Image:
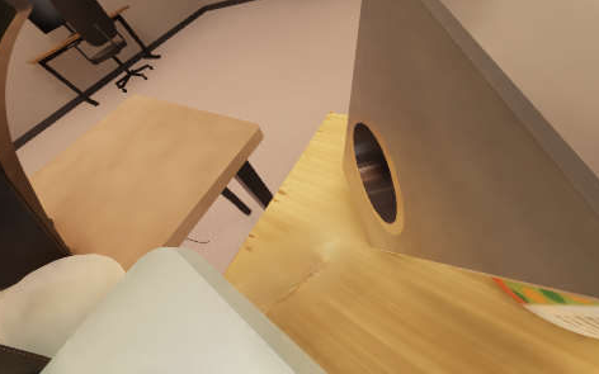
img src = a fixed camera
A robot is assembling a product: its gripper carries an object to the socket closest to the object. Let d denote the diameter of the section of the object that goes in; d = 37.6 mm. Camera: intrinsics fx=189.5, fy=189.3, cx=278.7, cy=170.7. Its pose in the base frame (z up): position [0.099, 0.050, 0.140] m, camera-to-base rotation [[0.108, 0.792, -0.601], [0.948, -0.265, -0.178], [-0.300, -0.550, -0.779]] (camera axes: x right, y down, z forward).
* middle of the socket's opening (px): [370, 172]
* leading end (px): [103, 276]
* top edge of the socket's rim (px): [354, 126]
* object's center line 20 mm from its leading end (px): [66, 306]
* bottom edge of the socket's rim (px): [388, 224]
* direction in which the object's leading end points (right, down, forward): [0.79, -0.62, -0.01]
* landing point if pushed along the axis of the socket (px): [396, 215]

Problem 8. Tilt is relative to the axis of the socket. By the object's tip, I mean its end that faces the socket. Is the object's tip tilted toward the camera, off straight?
No.

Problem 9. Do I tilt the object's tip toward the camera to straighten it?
Yes.

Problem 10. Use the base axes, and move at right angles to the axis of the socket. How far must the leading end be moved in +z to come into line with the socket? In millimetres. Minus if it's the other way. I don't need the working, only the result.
-3.8

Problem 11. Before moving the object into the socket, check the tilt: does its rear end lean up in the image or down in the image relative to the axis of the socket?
down

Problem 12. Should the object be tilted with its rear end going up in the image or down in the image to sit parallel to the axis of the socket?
up

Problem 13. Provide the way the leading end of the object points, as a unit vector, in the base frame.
[-0.40, 0.91, 0.11]

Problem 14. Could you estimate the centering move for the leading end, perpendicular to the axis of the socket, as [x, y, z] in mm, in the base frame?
[-19.2, 0.0, -3.8]

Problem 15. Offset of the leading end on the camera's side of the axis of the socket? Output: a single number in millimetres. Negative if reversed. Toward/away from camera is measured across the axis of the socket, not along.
11.5

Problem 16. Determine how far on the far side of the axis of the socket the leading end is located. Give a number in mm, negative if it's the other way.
-11.5
